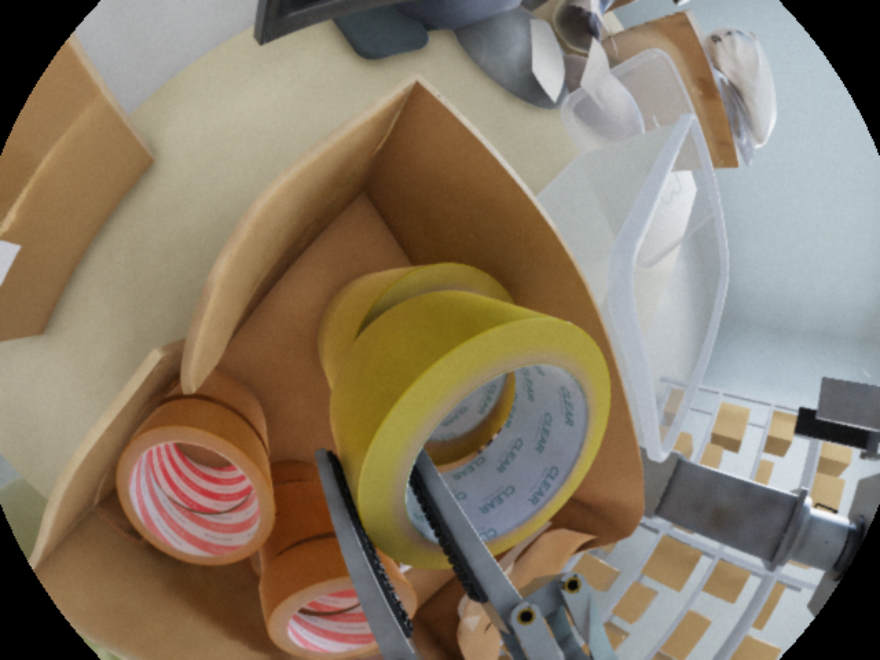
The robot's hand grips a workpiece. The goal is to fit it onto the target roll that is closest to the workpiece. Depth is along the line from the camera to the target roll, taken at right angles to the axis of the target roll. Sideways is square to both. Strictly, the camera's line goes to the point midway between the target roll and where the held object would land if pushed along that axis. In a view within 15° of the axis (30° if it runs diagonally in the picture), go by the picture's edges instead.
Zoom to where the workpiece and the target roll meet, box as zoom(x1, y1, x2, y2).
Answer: zoom(180, 170, 670, 660)
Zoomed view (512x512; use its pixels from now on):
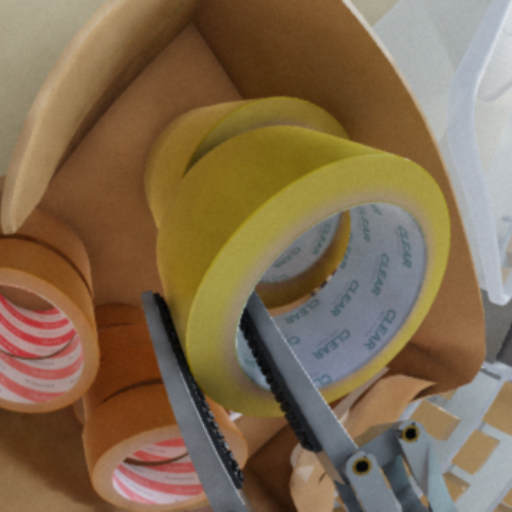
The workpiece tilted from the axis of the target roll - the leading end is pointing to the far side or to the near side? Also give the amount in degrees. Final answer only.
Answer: 1.5 deg to the far side
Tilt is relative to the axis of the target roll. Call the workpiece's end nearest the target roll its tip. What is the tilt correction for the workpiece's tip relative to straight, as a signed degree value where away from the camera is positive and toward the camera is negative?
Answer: -1.5°
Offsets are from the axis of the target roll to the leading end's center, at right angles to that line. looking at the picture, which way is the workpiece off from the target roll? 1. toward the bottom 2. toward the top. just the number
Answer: 1
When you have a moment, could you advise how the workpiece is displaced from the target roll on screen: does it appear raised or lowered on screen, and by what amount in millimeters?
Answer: Lowered, 17.6 mm
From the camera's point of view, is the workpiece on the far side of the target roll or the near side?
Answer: The near side
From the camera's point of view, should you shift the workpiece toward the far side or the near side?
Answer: The far side
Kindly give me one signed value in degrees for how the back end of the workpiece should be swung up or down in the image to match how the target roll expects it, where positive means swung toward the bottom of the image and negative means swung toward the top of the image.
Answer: -9.1°
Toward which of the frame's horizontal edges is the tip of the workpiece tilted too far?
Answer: Toward the top edge
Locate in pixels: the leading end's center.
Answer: (275, 243)
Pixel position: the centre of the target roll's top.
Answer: (285, 210)
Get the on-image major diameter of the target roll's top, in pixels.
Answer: 220
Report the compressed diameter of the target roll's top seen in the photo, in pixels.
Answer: 181
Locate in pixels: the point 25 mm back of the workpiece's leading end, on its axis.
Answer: (299, 267)
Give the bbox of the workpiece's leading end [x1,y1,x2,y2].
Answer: [157, 125, 366, 334]
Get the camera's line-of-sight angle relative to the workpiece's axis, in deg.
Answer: 37.5
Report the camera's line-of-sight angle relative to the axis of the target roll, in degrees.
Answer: 36.3
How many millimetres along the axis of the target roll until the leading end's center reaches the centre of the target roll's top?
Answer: 10.5 mm
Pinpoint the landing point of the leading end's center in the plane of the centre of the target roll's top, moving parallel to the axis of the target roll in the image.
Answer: (264, 237)
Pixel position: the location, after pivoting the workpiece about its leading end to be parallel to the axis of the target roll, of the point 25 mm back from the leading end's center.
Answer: (304, 259)
